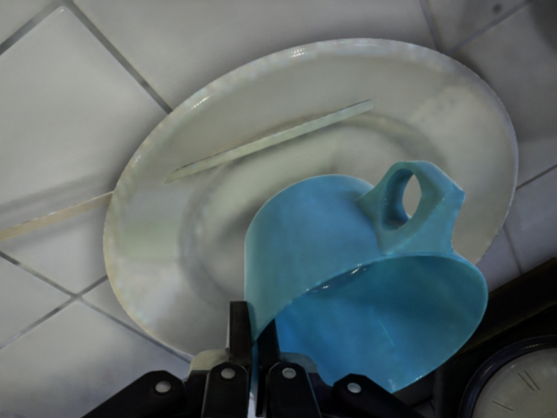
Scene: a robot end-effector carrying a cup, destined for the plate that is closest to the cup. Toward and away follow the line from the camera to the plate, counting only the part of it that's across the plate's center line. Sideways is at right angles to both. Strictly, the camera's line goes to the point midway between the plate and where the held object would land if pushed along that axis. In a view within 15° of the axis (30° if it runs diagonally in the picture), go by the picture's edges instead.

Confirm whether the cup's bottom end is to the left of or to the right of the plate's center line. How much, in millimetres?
left, 0.1 mm
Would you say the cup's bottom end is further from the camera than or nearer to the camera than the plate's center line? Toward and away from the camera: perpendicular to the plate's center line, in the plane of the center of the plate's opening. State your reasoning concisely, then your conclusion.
Leading end at (315, 231), plate at (323, 249)
Gap along the axis ≈ 4.5 mm
Pushed straight in, it lands at (313, 225)
Its miss has a component of 25.5 px nearer to the camera
Scale that way ≈ 1.37 px/mm
Offset = 25.5 / 1.37 = 18.6 mm
So: nearer
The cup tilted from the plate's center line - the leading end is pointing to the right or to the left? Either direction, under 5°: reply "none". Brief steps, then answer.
Leading end at (315, 231)
50 mm back along its center line: (354, 314)
If it were straight, that would be at (352, 314)
The difference has a component of 2.7 px to the right
At about 2.51 px/mm, that's 2.7 / 2.51 = 1.1 mm
Its back end leans asin(1.1 / 50) = 1° that way, so its leading end points to the left
So: none
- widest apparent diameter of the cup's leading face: 145 px
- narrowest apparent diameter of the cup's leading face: 99 px
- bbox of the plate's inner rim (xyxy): [121, 62, 505, 362]
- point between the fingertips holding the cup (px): (249, 323)
